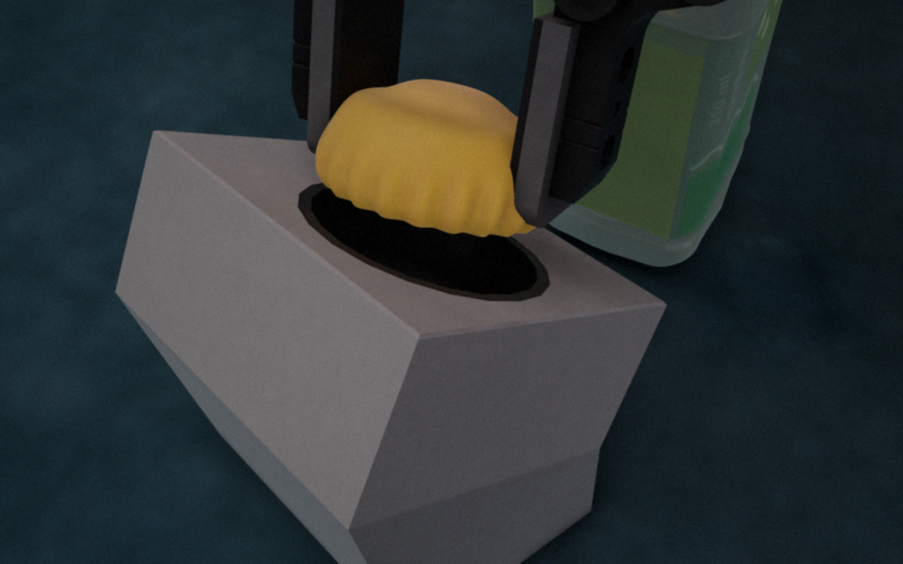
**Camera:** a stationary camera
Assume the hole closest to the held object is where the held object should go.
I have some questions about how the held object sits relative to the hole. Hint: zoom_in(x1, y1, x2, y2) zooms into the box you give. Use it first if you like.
zoom_in(170, 0, 680, 510)
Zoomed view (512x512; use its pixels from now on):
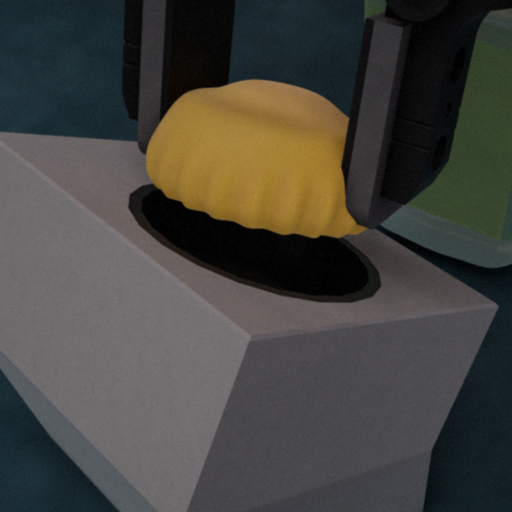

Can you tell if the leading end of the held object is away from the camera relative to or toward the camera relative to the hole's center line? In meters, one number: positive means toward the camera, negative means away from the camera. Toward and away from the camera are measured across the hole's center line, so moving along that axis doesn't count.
+0.0014

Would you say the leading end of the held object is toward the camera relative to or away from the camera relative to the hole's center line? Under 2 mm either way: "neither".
neither

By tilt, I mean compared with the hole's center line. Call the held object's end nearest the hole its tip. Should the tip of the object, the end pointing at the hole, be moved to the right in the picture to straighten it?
No

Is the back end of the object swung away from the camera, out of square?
Yes

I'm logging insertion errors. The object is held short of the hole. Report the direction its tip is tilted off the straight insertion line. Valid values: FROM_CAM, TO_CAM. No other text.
TO_CAM

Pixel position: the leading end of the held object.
(260, 202)

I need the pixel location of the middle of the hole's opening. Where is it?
(257, 237)

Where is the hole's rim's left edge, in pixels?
(143, 197)

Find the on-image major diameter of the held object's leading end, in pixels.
227 px

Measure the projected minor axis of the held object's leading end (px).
54 px

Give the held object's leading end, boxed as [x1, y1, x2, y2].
[148, 169, 371, 241]

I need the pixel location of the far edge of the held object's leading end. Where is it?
(270, 179)

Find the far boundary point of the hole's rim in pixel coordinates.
(268, 204)

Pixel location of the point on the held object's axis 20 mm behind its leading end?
(282, 101)

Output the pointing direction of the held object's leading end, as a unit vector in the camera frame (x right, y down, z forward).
[-0.21, 0.93, 0.31]

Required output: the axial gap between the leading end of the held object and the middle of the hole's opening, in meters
0.0076 m

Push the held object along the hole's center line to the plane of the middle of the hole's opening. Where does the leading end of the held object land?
(248, 237)

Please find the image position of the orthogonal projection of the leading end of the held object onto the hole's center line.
(269, 203)

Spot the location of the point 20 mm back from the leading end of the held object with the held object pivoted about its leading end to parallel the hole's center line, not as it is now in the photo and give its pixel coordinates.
(294, 106)
